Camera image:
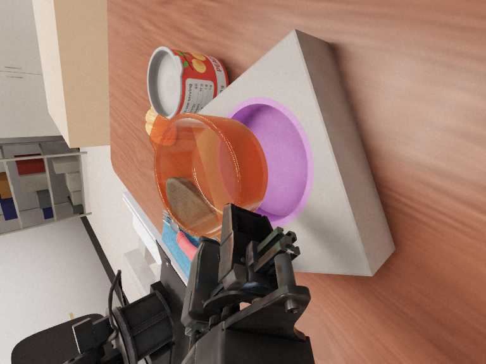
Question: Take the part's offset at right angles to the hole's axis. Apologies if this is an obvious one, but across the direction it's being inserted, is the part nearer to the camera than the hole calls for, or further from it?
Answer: further
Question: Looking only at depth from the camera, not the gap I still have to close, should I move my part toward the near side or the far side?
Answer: Toward the near side.
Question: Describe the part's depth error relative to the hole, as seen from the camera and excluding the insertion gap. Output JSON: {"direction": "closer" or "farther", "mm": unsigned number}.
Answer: {"direction": "farther", "mm": 28}
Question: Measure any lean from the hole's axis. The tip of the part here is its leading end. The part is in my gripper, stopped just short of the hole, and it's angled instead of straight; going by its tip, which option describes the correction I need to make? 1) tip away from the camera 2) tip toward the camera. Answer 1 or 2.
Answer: 2
